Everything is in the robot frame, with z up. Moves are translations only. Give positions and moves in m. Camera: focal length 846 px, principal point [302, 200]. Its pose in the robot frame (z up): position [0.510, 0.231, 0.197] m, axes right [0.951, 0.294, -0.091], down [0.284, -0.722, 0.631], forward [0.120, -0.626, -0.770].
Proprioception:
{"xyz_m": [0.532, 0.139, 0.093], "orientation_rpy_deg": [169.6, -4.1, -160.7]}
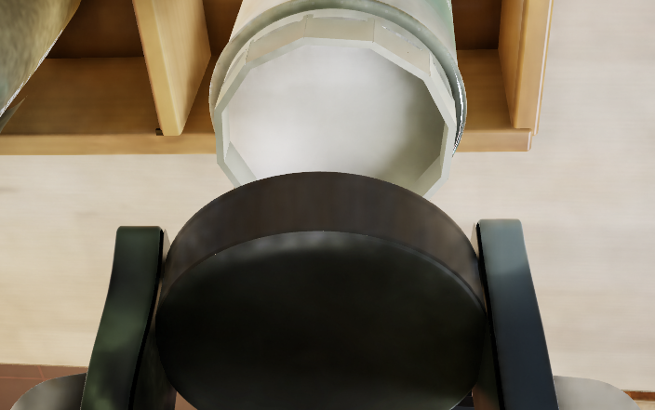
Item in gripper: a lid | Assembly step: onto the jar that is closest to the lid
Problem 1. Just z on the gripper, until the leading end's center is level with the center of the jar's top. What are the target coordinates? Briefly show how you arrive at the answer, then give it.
Now at [0.532, 0.139, 0.093]
Move by [0.000, 0.000, -0.030]
x: 0.532 + 0.000 = 0.532
y: 0.139 + 0.000 = 0.139
z: 0.093 - 0.030 = 0.063
So: [0.532, 0.139, 0.063]
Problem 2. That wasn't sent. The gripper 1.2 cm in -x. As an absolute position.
[0.520, 0.139, 0.093]
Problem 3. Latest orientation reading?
[169.6, -4.1, -160.7]
